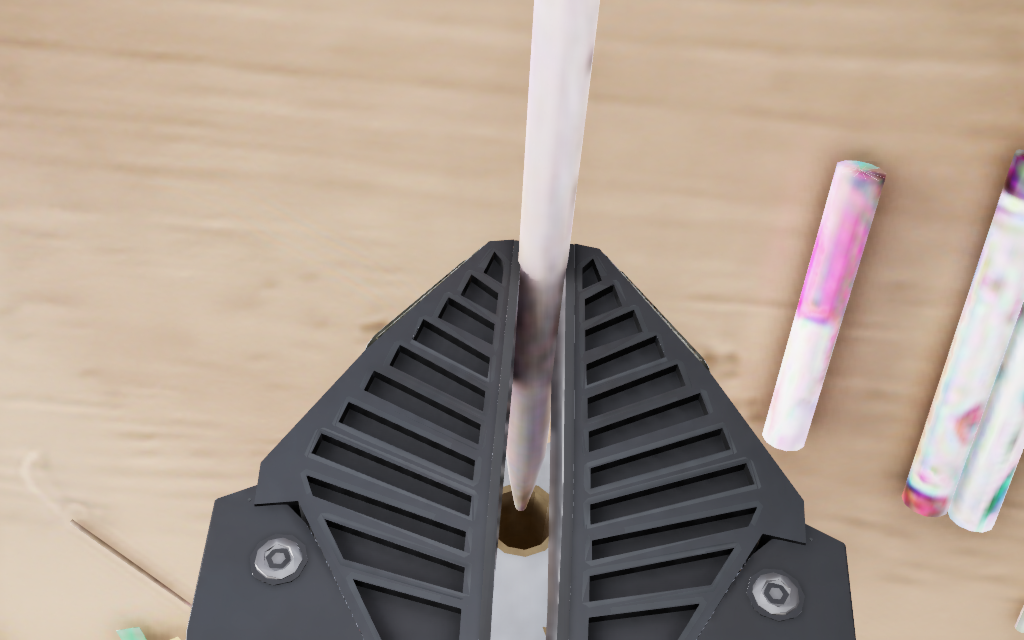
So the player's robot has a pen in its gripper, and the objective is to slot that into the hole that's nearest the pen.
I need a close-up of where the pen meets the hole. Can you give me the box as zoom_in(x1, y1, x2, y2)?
zoom_in(450, 420, 600, 570)
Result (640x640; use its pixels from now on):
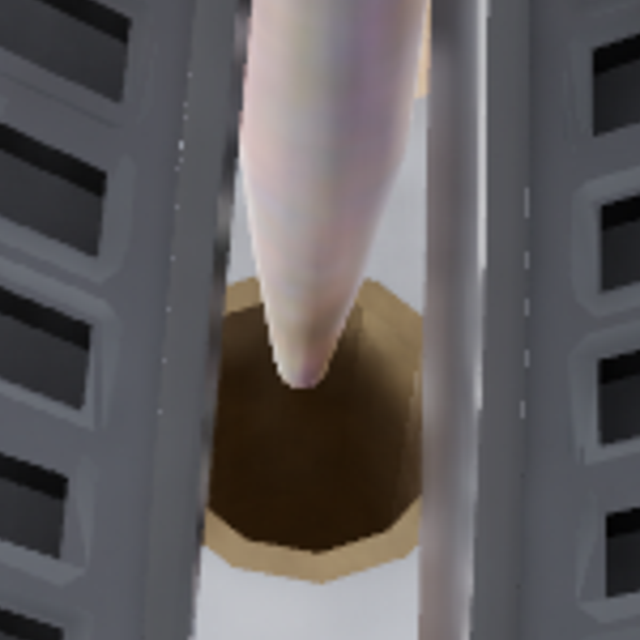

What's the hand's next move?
Shift the pen 2.4 mm to the near side. Then push it straight in.

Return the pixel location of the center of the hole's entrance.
[306, 421]

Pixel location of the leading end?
[301, 366]

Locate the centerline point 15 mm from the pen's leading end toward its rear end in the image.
[316, 204]

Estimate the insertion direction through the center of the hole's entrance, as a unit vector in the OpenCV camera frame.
[-0.05, 0.58, 0.82]

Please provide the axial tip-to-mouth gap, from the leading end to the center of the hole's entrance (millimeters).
0.3

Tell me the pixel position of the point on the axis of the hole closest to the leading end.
[306, 418]

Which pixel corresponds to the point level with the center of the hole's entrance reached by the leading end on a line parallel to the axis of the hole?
[301, 369]
